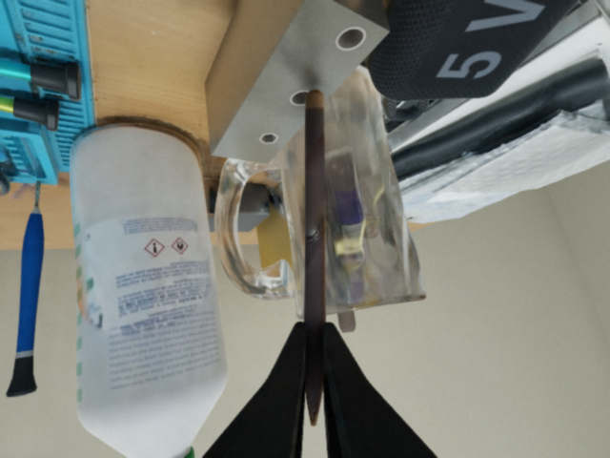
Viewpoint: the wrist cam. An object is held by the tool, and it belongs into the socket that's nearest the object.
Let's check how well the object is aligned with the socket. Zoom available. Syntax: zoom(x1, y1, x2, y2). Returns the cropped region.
zoom(280, 50, 400, 170)
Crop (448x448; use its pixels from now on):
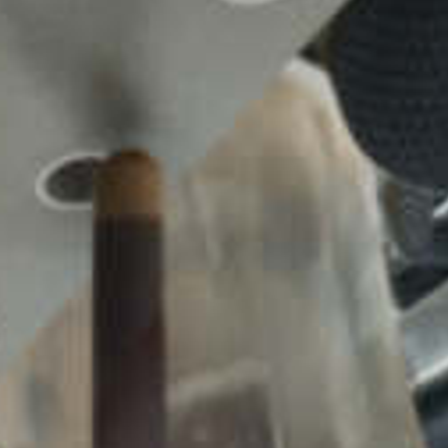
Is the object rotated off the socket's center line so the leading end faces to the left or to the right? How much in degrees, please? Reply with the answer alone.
right, 10°
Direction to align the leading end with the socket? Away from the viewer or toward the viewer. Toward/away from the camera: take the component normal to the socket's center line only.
away
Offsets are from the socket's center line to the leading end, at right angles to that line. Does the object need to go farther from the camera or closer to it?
Farther from the camera, by 4.6 mm.
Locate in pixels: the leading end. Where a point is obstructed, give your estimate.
(128, 164)
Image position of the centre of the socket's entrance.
(81, 180)
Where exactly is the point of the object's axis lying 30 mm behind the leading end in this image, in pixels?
(128, 406)
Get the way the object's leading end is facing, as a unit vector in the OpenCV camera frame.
[0.01, -0.97, 0.25]
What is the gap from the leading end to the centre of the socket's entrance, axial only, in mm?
2.8 mm
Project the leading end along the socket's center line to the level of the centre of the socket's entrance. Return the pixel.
(124, 143)
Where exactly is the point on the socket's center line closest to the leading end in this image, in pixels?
(85, 201)
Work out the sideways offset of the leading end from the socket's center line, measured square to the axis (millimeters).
7.3 mm
